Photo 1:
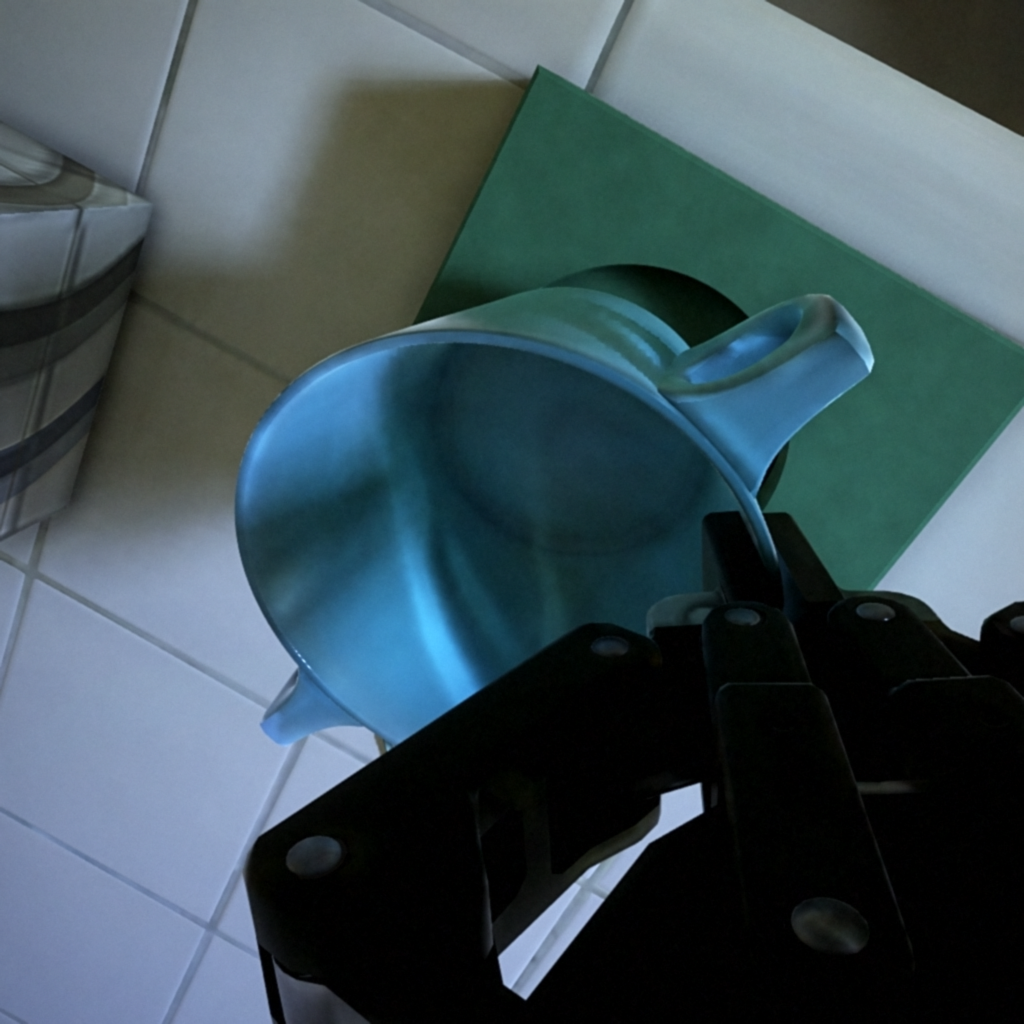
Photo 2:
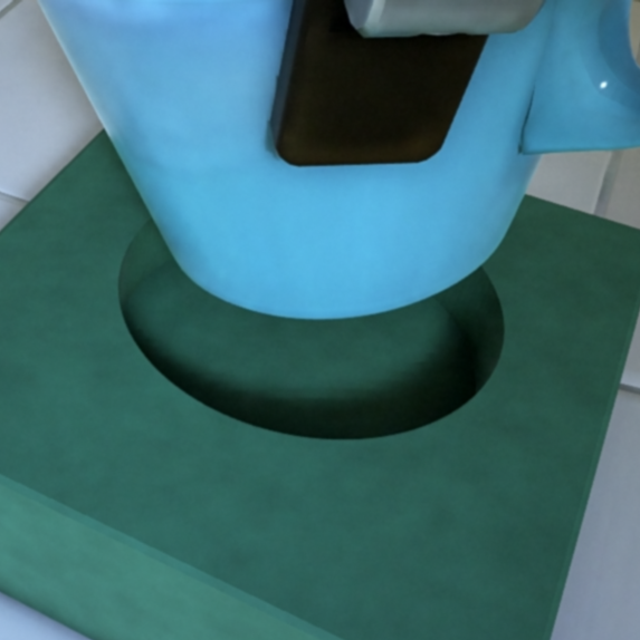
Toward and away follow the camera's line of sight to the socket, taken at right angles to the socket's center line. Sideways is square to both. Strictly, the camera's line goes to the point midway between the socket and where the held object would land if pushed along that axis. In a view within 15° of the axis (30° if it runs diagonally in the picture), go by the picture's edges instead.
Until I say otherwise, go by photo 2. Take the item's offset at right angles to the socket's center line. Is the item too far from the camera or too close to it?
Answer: Too far from the camera, by 10.8 mm.

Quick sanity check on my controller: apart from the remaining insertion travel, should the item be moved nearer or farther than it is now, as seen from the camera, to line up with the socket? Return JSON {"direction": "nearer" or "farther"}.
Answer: {"direction": "nearer"}

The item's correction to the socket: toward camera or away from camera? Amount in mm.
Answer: Toward camera, 10.8 mm.

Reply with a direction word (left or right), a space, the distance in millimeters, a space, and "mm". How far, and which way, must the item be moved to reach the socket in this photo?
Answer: left 0.8 mm

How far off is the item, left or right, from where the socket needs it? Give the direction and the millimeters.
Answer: 0.8 mm right

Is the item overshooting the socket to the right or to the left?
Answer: right

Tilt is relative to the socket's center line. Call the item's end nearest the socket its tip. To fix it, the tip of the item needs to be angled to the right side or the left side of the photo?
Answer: It needs to be angled to the left side.

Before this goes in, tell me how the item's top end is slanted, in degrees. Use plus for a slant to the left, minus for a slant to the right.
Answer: +14°
